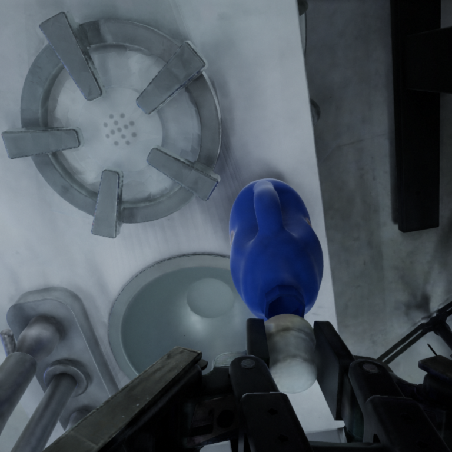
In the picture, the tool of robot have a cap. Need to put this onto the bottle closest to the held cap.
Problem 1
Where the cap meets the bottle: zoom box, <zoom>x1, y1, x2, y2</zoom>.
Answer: <zoom>230, 270, 370, 410</zoom>
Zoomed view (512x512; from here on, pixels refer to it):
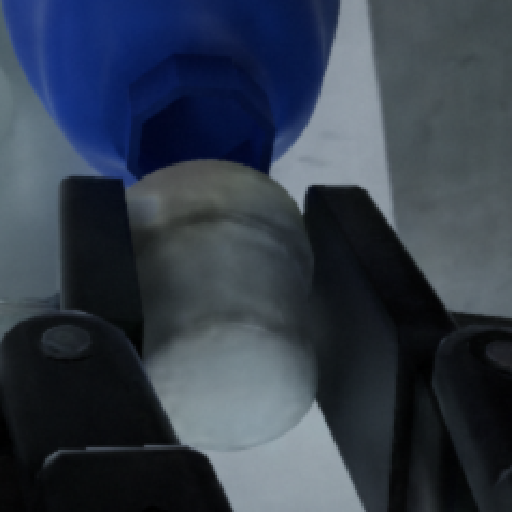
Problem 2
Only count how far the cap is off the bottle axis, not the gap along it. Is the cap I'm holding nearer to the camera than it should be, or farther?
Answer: It's farther than it should be.
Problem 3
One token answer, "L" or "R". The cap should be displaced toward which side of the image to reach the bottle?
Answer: R
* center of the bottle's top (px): (201, 149)
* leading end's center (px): (202, 240)
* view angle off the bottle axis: 35.9°
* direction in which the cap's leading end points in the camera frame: [0.03, -0.40, 0.92]
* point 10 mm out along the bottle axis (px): (210, 198)
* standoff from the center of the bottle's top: 13 mm
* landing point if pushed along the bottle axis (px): (191, 175)
